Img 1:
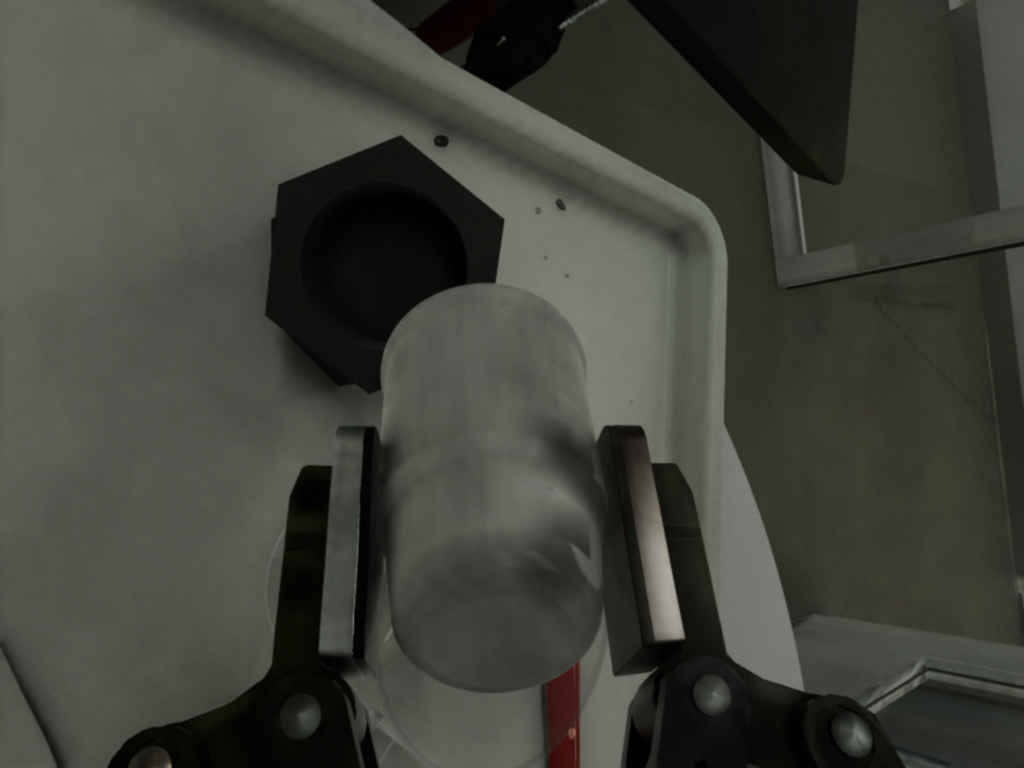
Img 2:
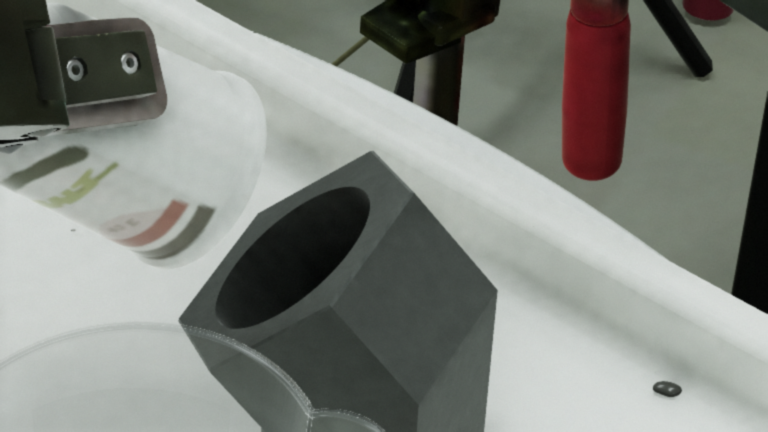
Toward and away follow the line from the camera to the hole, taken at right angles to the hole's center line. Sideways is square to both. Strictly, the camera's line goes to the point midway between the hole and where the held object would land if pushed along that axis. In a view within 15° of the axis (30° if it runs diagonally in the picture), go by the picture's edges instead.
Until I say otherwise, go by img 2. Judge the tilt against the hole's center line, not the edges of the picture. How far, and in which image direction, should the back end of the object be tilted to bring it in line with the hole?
19° to the right

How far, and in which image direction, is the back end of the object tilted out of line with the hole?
19° to the left

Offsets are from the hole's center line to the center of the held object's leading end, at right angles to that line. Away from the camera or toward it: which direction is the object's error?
Toward the camera.

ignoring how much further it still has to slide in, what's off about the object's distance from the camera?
it's too close

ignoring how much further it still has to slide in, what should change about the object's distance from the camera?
make it farther

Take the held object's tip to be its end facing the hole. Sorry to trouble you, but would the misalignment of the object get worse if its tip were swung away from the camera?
Yes

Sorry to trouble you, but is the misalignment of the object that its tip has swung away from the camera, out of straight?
Yes

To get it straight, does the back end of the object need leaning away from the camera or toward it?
Away from the camera
